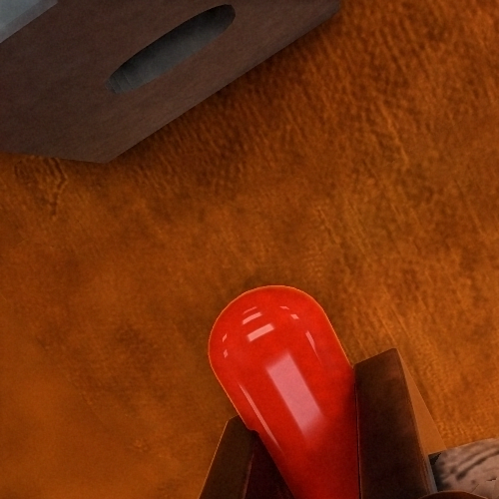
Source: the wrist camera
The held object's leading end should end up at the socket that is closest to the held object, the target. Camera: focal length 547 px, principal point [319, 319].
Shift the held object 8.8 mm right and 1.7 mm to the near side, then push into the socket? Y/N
No. Tilt the held object's rear end 4° right, pivoting on its leading end. Then make that move, and push it straight in.
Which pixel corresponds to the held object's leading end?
[244, 293]
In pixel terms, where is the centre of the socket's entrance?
[171, 50]
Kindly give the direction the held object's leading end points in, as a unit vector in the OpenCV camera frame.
[-0.45, -0.87, -0.21]
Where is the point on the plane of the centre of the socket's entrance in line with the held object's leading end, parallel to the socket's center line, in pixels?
[114, 89]
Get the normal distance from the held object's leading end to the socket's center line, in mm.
9.0
